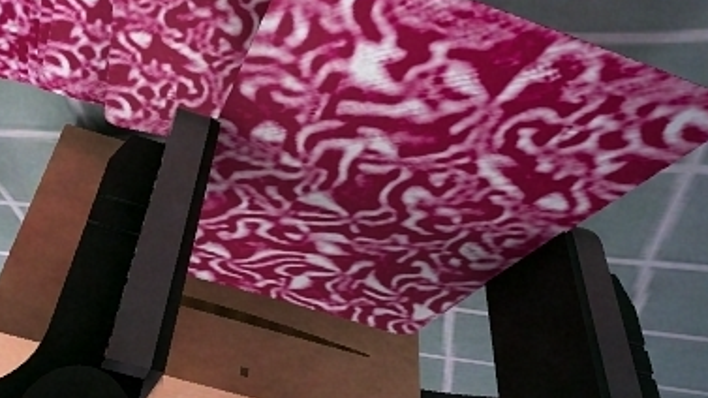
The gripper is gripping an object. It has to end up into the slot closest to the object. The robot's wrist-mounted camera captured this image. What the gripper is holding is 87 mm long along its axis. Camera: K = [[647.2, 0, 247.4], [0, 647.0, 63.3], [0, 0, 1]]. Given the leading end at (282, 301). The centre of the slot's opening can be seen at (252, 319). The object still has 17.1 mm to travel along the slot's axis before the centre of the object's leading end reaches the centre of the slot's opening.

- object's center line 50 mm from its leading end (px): (390, 184)
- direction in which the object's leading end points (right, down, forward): [-0.29, 0.62, 0.73]
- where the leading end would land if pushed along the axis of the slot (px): (258, 327)

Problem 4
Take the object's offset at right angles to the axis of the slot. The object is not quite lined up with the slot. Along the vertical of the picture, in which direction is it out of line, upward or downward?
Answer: Downward

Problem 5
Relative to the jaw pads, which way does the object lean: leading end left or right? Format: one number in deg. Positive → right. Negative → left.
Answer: 0

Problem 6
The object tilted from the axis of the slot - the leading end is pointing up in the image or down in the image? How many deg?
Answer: 0°
